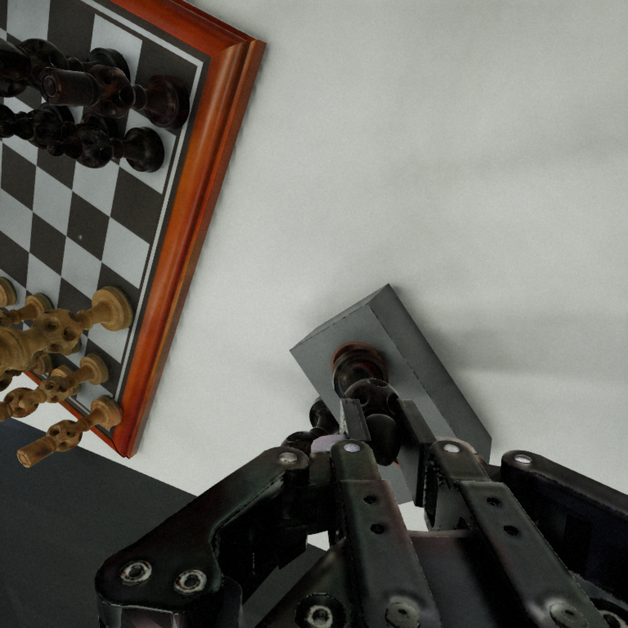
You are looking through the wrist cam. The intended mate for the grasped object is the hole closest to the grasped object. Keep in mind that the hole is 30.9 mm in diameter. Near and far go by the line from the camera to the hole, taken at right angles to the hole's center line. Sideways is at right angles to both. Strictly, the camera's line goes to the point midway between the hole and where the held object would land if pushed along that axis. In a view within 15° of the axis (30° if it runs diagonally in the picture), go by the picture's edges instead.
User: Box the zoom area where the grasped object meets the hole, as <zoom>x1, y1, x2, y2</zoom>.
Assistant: <zoom>130, 210, 450, 530</zoom>
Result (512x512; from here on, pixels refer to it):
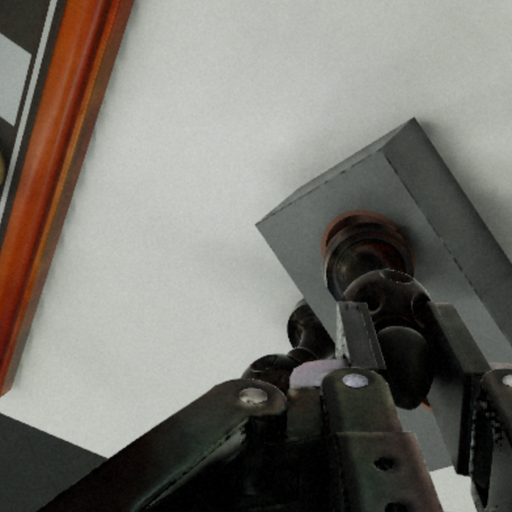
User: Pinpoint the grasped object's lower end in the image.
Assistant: (366, 264)
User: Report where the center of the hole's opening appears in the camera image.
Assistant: (366, 256)
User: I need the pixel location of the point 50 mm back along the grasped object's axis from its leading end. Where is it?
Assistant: (390, 324)
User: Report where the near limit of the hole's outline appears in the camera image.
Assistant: (390, 225)
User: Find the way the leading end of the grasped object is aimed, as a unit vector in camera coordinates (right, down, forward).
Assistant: [-0.02, -0.17, 0.99]
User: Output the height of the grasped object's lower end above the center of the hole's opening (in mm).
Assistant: 7 mm
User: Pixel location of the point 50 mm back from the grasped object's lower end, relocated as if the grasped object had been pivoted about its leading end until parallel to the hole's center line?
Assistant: (305, 346)
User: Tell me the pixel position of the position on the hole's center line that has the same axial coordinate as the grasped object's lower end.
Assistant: (360, 265)
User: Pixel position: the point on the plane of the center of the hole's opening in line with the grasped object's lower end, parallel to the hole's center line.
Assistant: (373, 256)
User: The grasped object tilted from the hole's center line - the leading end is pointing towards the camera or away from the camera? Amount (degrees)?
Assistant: Away, 23°
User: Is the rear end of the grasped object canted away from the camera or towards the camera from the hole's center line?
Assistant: Towards
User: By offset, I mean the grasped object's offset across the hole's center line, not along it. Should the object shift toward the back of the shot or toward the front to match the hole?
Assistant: Toward the back
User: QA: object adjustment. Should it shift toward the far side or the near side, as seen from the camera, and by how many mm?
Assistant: Far side, 2 mm
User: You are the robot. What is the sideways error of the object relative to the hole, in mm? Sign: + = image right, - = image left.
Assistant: +2 mm
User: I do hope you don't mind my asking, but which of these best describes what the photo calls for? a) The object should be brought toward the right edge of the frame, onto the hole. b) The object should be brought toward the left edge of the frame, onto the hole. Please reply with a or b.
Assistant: b
